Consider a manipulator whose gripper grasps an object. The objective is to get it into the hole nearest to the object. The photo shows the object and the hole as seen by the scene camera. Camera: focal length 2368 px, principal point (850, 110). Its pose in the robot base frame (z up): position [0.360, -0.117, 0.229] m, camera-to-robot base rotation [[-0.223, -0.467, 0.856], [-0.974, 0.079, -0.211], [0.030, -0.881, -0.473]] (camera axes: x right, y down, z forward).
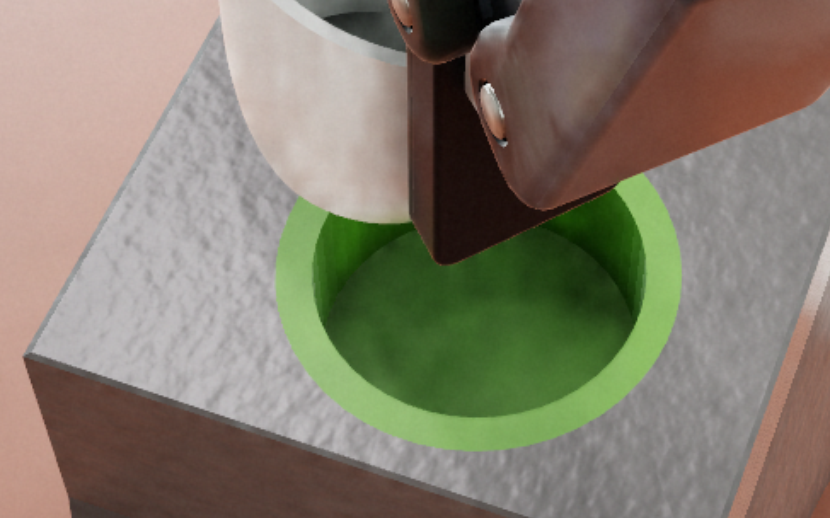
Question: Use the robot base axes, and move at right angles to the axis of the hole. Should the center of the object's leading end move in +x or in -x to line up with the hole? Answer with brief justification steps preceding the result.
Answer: Move right ≈ 11.9 mm, along [-0.06, -1.00, -0.03]
Move away from the camera ≈ 2.5 mm, along [0.88, -0.07, 0.47]
x: 11.9 × -0.06 + 2.5 × 0.88 = 1.5 mm
Final answer: +x

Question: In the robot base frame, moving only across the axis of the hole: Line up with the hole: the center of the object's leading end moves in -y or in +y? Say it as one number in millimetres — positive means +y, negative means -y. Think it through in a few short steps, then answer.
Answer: Move right ≈ 11.9 mm, along [-0.06, -1.00, -0.03]
Move away from the camera ≈ 2.5 mm, along [0.88, -0.07, 0.47]
y: 11.9 × -1.0 + 2.5 × -0.07 = -12.1 mm
Final answer: -12.1

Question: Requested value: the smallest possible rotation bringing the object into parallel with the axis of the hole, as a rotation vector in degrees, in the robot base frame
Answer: [-10, -4, -5]

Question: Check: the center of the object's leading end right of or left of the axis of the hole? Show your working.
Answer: Leading end at (376, 128), hole at (481, 268)
Gap along the axis ≈ 36.5 mm
Pushed straight in, it lands at (385, 289)
Its miss has a component of 96.1 px left
Scale that way ≈ 8.09 px/mm
Offset = 96.1 / 8.09 = 11.9 mm
Final answer: left

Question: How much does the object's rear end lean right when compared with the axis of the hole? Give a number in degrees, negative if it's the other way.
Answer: 11

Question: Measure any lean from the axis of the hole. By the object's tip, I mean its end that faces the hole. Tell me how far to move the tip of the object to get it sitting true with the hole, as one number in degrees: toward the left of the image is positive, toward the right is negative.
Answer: -11°

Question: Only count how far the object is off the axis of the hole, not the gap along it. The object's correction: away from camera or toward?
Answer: Away from the camera.

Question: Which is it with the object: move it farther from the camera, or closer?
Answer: Move it farther from the camera, 2.5 mm.

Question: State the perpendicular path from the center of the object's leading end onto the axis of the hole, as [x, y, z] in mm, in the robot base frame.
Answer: [1.5, -12.0, 0.8]

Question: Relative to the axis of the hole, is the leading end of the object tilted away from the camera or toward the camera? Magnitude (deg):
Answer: toward, 5 degrees

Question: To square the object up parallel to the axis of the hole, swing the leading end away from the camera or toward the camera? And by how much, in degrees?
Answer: away, 5 degrees

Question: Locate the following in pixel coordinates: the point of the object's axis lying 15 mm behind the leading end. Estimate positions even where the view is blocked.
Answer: (398, 42)

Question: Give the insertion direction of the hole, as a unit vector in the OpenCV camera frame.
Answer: [-0.13, 0.56, 0.82]

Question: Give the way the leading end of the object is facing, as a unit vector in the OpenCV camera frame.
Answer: [-0.30, 0.62, 0.72]

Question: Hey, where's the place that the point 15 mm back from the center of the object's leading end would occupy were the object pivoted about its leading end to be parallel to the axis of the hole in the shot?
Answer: (371, 51)

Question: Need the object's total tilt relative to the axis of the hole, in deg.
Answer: 12 degrees
